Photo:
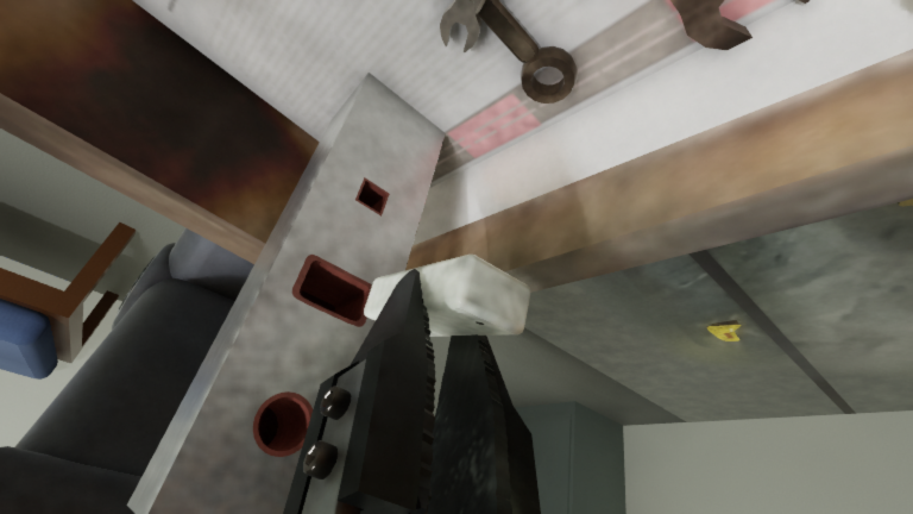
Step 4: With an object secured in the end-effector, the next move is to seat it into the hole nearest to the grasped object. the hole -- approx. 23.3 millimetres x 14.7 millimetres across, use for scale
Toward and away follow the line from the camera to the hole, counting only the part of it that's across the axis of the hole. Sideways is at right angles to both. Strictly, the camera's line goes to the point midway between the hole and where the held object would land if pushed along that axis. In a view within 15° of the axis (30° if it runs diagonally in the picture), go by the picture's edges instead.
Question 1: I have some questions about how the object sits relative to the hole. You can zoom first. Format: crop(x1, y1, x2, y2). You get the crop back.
crop(260, 130, 560, 430)
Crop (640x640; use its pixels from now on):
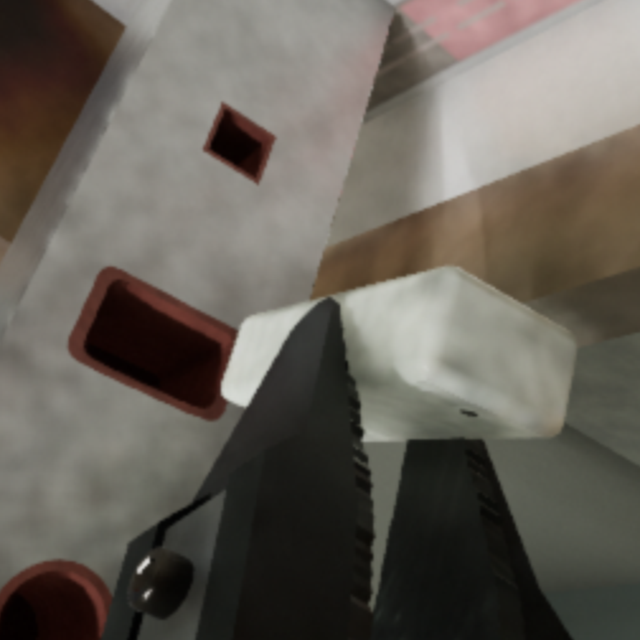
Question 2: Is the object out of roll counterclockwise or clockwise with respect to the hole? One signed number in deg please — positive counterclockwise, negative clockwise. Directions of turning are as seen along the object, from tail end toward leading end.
4
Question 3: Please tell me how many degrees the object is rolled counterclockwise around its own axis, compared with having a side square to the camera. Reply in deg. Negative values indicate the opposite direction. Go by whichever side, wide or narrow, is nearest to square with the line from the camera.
-27
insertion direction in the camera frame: [-0.63, 0.33, 0.70]
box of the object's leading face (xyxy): [213, 313, 357, 444]
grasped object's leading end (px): [289, 380]
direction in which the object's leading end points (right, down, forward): [-0.62, 0.16, 0.77]
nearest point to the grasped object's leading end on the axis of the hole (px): [225, 306]
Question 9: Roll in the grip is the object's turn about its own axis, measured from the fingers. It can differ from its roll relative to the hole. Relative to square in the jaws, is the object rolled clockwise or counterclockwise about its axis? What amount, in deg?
counterclockwise, 10°
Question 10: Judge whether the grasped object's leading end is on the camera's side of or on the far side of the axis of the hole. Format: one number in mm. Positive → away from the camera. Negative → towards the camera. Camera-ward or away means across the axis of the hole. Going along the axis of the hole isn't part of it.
3.8
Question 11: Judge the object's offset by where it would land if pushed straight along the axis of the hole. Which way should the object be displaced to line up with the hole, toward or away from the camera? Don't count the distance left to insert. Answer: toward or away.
toward
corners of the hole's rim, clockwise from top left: [113, 274], [235, 337], [209, 414], [78, 353]
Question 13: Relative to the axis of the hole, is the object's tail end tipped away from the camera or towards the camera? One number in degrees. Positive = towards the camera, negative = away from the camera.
7
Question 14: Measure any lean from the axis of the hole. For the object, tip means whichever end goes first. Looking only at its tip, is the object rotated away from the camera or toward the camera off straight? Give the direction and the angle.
Away from the camera, 7°
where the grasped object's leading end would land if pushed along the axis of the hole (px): [221, 411]
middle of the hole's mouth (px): [162, 345]
